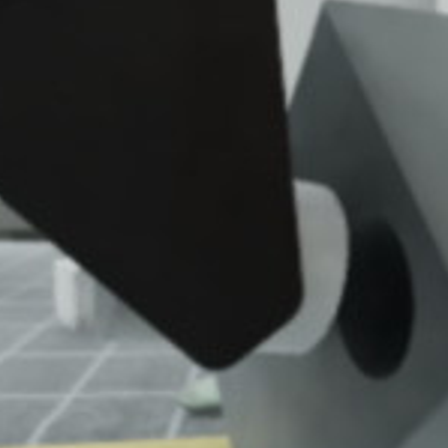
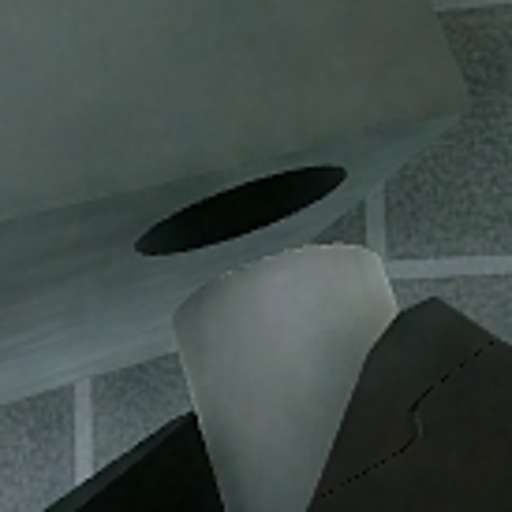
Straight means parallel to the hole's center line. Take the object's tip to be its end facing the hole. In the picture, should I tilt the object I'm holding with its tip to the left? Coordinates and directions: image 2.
Yes
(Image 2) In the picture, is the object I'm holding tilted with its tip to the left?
No
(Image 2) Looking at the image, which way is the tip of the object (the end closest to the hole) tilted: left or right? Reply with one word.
right
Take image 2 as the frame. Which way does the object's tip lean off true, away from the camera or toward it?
Away
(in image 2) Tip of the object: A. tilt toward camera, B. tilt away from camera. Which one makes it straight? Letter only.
A
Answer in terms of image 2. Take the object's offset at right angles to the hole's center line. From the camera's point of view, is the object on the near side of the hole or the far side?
The near side.
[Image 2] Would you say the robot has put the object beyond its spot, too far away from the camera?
No
